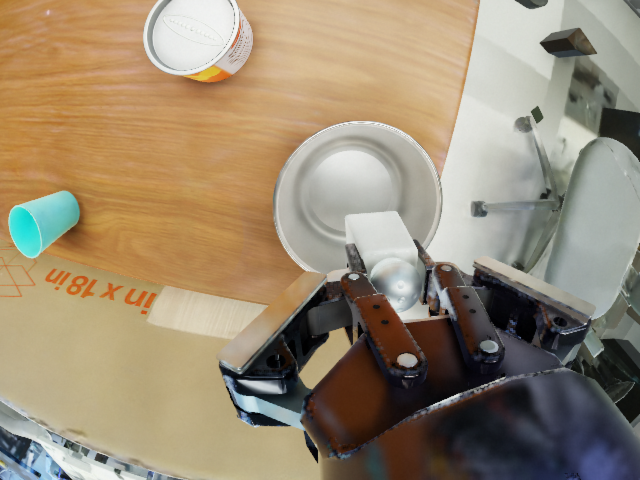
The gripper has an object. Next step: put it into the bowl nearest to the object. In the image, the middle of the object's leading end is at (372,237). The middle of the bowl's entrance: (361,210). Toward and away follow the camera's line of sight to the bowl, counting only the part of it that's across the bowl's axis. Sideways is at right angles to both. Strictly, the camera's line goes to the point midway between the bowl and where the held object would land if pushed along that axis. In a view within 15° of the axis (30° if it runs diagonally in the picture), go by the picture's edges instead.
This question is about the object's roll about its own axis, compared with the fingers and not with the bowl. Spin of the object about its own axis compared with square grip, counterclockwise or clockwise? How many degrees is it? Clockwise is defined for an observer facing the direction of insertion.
1° counterclockwise

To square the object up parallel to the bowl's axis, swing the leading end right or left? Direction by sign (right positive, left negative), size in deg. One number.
-1

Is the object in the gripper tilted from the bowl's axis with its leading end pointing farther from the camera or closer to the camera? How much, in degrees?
2° farther

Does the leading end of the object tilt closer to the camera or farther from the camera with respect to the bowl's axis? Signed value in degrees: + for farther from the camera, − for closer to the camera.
2

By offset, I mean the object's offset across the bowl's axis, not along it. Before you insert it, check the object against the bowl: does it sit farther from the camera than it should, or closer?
Farther
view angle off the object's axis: 23°
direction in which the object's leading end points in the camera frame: [-0.01, -0.36, 0.93]
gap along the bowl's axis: 6.7 mm
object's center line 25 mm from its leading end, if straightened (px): (380,253)
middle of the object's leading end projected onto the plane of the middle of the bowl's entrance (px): (370,233)
